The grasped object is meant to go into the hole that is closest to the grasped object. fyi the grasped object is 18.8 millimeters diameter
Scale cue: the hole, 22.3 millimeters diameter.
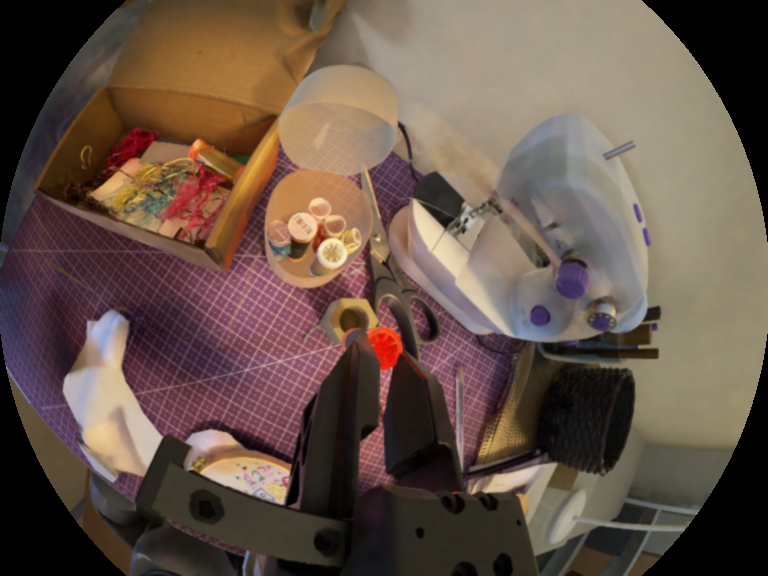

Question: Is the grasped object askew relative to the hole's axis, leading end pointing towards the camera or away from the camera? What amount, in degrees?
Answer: 5.8 deg away
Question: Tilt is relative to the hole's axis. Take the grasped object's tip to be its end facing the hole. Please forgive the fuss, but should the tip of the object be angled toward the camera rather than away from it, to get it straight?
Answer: Yes
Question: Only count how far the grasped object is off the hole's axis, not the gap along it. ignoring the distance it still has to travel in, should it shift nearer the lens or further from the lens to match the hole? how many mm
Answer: further from the lens, 6 mm
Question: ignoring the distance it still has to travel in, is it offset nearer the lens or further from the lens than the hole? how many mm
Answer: nearer the lens, 6 mm
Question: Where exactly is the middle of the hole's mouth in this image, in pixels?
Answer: (354,321)
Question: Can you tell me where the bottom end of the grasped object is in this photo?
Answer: (356,342)
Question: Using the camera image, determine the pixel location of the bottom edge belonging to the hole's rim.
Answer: (354,336)
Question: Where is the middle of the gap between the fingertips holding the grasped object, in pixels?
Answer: (381,344)
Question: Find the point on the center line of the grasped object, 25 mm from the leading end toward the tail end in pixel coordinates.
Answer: (365,345)
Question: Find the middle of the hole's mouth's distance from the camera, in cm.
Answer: 19.1 cm
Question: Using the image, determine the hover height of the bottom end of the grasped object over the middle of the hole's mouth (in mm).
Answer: 22
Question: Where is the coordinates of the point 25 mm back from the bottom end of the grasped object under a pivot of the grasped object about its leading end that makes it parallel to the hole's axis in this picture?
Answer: (370,344)
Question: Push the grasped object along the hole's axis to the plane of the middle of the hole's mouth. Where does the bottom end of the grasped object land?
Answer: (346,341)
